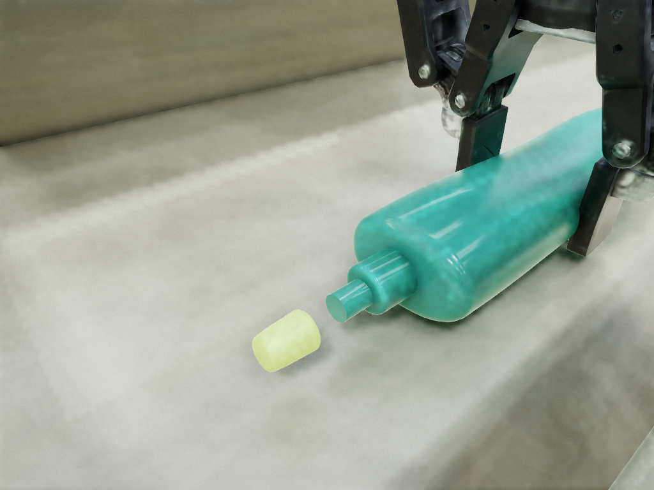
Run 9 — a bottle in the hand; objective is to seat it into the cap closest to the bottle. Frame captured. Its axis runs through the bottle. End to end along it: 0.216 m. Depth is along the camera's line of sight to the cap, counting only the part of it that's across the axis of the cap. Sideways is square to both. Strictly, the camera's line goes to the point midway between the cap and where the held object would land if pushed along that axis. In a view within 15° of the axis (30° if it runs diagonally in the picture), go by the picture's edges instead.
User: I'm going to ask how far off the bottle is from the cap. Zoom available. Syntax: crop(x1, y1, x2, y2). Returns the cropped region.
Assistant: crop(290, 250, 410, 370)
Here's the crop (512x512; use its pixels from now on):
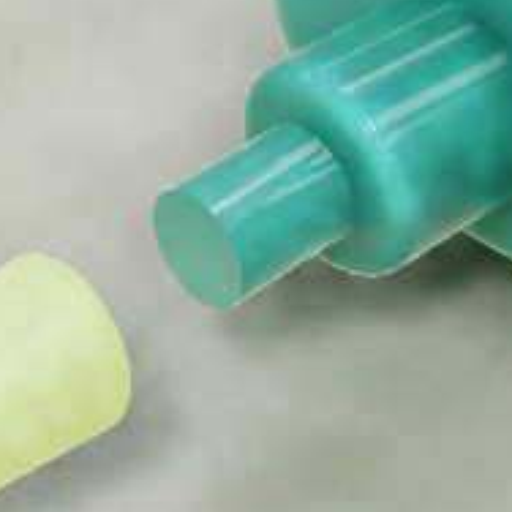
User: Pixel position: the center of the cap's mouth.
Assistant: x=75, y=334
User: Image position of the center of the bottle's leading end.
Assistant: x=196, y=249
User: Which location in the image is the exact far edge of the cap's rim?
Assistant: x=45, y=352
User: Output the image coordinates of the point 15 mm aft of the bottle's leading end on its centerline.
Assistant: x=358, y=151
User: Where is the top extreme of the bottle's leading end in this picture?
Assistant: x=161, y=191
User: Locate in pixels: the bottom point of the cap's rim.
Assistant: x=114, y=404
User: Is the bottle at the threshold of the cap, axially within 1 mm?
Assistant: No
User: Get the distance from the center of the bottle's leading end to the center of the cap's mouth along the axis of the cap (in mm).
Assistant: 10
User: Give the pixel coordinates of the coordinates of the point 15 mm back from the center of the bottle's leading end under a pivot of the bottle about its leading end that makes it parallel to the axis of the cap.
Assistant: x=358, y=156
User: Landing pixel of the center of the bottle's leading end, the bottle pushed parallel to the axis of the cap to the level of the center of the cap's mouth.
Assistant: x=78, y=317
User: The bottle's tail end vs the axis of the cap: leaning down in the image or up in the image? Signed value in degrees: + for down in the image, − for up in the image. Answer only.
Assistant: -1
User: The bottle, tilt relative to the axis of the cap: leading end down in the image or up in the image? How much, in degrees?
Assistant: 1 degree down
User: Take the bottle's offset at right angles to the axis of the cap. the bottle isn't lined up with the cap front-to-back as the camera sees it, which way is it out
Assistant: forward, toward the camera
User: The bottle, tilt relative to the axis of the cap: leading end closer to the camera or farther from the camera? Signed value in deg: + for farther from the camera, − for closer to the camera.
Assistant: +1
